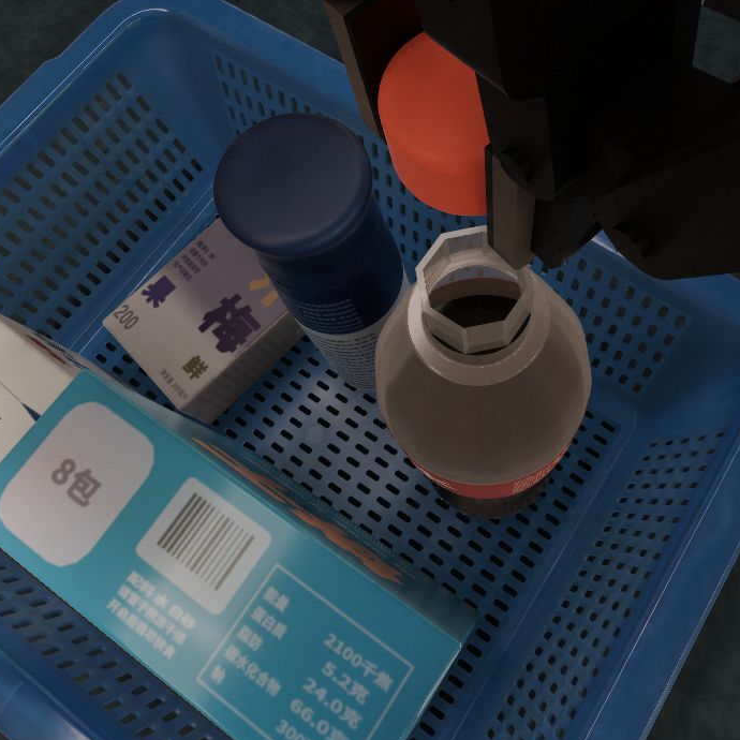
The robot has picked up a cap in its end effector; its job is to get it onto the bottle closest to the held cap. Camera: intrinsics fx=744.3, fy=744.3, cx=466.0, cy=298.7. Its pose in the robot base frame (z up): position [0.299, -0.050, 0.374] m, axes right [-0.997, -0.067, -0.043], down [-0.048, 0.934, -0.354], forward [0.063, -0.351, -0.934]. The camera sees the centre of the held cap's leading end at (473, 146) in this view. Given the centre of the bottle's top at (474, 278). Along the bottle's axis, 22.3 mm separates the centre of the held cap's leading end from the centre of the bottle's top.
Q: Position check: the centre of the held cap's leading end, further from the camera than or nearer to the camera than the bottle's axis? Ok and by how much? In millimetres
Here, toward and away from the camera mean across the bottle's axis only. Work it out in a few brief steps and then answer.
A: Bottom at (473, 146), bottle at (474, 278)
Gap along the axis ≈ 22.3 mm
Pushed straight on, it lands at (476, 204)
Its miss has a component of 73.2 px further from the camera
Scale that way ≈ 4.46 px/mm
Offset = 73.2 / 4.46 = 16.4 mm
=> further, 16.4 mm

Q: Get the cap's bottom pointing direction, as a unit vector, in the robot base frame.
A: [-0.02, 0.00, -1.00]

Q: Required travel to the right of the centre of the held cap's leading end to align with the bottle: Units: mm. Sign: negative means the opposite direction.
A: -1.7

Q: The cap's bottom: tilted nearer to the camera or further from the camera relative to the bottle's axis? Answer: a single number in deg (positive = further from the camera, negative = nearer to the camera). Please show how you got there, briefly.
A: If it were straight, the cap would be seen about 32° from end-on
It's seen about 33° from end-on
Its tail end leans 33 - 32 = 1° further from the camera, so its bottom points nearer to the camera
=> -1

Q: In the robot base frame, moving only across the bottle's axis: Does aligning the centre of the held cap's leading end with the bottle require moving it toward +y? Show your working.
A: Move to the right ≈ -1.7 mm, along [-0.99, -0.13, 0.00]
Move further from the camera ≈ -16.4 mm, along [0.13, -0.99, 0.00]
y: -1.7 × -0.13 + -16.4 × -0.99 = 16.5 mm
=> yes

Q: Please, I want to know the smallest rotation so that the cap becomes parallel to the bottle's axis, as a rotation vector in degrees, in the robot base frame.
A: [0, -1, 0]

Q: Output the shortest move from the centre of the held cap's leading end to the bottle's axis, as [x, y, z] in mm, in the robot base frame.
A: [-0.5, 16.5, 0.0]

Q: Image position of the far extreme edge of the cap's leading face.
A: (468, 78)

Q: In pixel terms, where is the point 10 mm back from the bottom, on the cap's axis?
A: (470, 113)

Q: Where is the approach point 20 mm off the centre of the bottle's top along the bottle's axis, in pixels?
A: (470, 234)

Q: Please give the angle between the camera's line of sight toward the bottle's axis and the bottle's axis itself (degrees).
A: 22 deg

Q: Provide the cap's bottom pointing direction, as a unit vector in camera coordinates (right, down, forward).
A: [0.06, 0.35, 0.93]

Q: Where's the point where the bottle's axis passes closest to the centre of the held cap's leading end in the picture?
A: (469, 229)

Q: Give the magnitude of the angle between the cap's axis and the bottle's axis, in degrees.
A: 1 deg
